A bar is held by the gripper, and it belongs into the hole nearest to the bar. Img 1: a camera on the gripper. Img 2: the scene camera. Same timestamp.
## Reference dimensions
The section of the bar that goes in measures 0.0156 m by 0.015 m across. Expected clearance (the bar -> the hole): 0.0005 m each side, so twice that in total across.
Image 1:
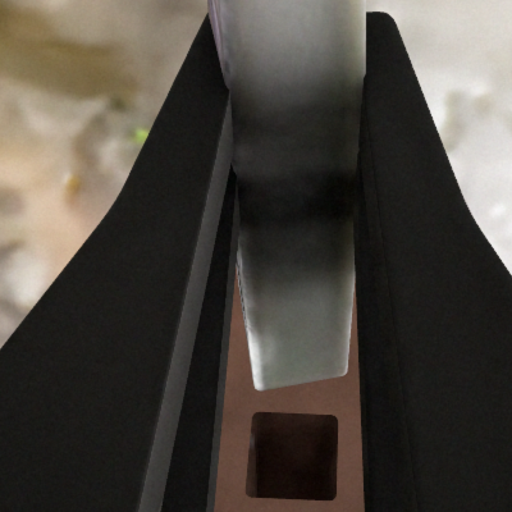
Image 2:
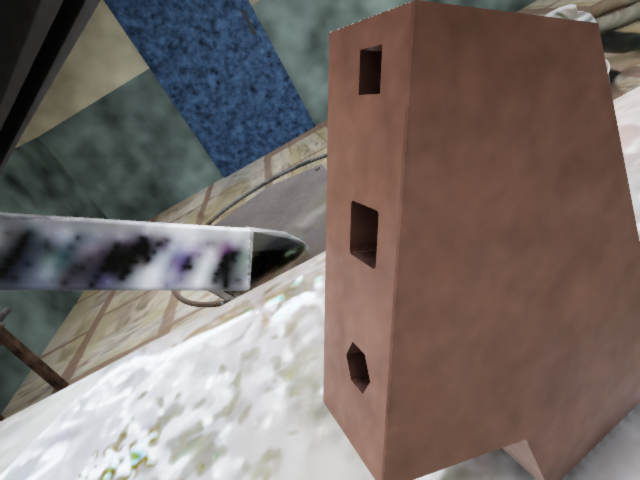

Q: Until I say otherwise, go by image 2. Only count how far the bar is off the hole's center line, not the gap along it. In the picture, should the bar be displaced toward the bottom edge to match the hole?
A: No

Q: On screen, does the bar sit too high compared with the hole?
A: No

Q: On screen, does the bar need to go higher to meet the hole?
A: Yes

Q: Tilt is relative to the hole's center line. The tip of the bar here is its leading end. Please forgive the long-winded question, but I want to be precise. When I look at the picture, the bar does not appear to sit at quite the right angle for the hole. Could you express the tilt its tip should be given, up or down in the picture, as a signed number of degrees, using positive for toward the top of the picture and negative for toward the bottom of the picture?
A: +8.0°

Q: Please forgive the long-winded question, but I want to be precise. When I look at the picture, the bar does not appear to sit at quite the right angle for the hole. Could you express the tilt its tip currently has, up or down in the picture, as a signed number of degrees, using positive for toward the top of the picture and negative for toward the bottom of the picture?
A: -8.0°

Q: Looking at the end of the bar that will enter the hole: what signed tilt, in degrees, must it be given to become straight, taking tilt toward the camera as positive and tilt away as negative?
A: 3.1°

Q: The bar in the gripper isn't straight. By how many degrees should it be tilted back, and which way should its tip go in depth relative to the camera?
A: 3.1°, tip toward the camera

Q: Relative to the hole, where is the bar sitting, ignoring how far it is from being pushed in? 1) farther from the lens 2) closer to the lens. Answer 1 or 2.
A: 1

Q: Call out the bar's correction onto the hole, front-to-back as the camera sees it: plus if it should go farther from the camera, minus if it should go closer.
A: -0.9 mm

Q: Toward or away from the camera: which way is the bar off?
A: Away from the camera
